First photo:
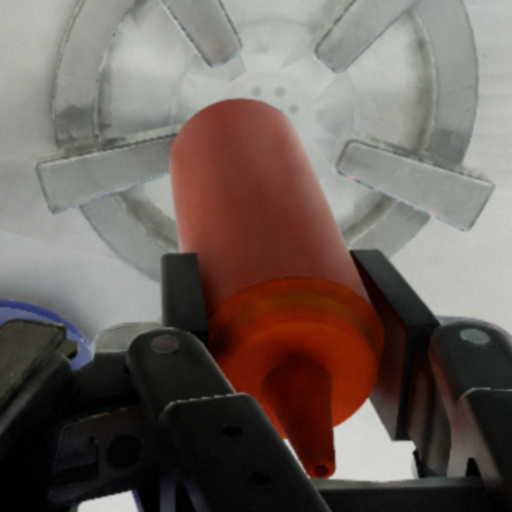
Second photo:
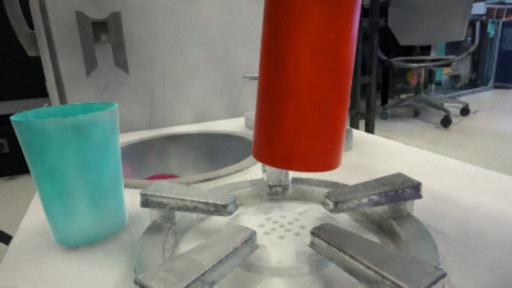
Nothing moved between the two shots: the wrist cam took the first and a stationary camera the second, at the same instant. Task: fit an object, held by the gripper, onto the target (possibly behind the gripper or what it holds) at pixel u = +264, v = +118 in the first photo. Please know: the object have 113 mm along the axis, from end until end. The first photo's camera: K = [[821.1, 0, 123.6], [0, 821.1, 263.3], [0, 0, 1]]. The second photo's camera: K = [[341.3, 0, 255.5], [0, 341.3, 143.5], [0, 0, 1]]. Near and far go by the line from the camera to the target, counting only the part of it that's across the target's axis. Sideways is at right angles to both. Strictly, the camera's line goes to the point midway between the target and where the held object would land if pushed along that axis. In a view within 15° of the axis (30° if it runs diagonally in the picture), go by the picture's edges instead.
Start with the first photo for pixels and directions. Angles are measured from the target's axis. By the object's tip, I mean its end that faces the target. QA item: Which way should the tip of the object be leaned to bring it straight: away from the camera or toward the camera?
The tip should be leaned 8° away from the camera.
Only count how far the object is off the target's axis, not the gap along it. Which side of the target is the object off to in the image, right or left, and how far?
Left, 12 mm
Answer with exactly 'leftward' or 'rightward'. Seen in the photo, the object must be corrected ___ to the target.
rightward
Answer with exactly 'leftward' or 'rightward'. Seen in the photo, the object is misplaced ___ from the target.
leftward
